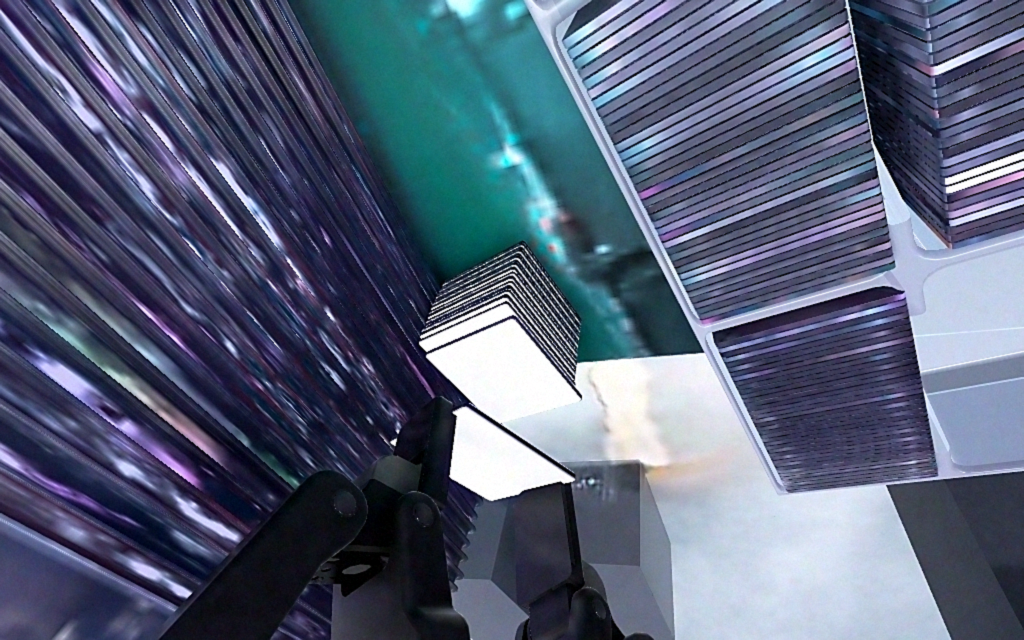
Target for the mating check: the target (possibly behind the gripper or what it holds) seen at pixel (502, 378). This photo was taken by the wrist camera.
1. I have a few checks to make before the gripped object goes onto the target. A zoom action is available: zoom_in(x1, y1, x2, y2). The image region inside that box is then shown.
zoom_in(320, 280, 660, 620)
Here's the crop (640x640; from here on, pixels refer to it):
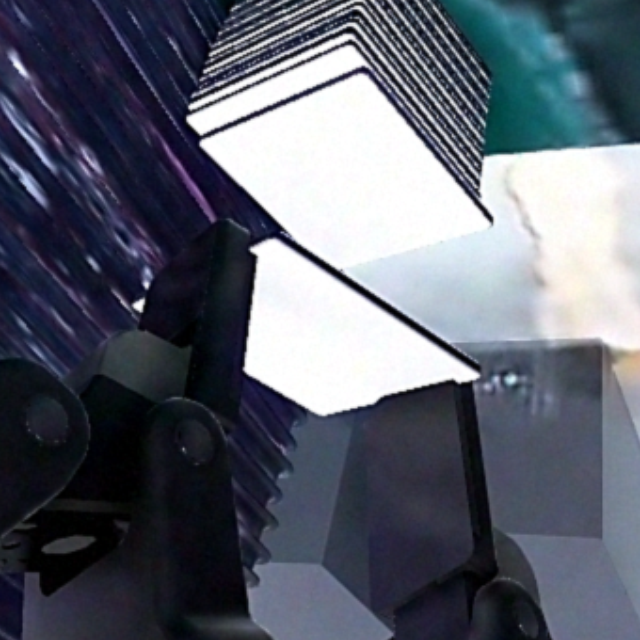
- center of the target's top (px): (344, 184)
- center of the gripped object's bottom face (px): (303, 329)
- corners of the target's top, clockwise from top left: (193, 141), (364, 69), (496, 228), (328, 274)
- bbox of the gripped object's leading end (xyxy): [134, 226, 484, 406]
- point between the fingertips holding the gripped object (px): (316, 317)
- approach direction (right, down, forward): [0.21, -0.65, 0.74]
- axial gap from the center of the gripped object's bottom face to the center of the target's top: 36 mm
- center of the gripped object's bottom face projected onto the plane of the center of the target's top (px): (346, 184)

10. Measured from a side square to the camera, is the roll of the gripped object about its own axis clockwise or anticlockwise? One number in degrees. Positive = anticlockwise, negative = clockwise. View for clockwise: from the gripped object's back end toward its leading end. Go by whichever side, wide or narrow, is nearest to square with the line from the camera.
-32

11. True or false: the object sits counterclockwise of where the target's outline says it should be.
True.

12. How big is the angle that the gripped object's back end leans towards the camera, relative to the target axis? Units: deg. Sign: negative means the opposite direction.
-6

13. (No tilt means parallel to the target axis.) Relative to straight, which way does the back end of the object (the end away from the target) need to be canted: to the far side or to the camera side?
Camera side

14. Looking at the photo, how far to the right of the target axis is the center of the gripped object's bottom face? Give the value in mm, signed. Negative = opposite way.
0
